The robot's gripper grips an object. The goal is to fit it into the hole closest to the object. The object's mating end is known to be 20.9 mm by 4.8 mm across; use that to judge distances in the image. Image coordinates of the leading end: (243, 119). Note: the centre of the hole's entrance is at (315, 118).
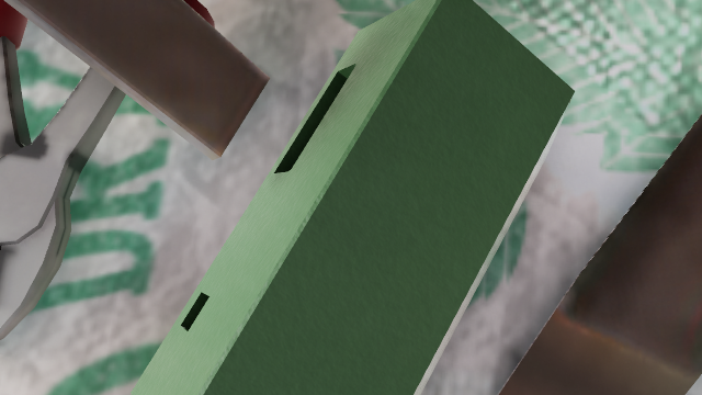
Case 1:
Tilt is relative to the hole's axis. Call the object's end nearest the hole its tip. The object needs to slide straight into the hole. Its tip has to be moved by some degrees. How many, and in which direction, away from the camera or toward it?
5 degrees, toward the camera.
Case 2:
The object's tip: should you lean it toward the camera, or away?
toward
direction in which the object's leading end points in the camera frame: [0.70, 0.58, 0.41]
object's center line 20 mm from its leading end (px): (164, 54)
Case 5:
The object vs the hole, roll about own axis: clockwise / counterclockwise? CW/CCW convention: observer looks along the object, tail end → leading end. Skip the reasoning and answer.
counterclockwise
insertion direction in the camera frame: [0.77, 0.55, 0.33]
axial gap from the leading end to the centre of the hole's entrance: 11.7 mm
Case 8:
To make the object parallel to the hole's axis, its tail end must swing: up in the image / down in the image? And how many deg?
down, 4 degrees
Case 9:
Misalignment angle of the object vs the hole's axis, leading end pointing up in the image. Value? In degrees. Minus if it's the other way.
-4
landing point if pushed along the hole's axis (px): (289, 151)
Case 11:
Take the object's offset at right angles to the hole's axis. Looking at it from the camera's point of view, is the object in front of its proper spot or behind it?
behind
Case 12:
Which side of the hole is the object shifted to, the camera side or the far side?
The far side, 1.8 mm.
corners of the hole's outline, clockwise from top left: (337, 71), (357, 62), (289, 171), (273, 173)
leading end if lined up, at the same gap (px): (269, 84)
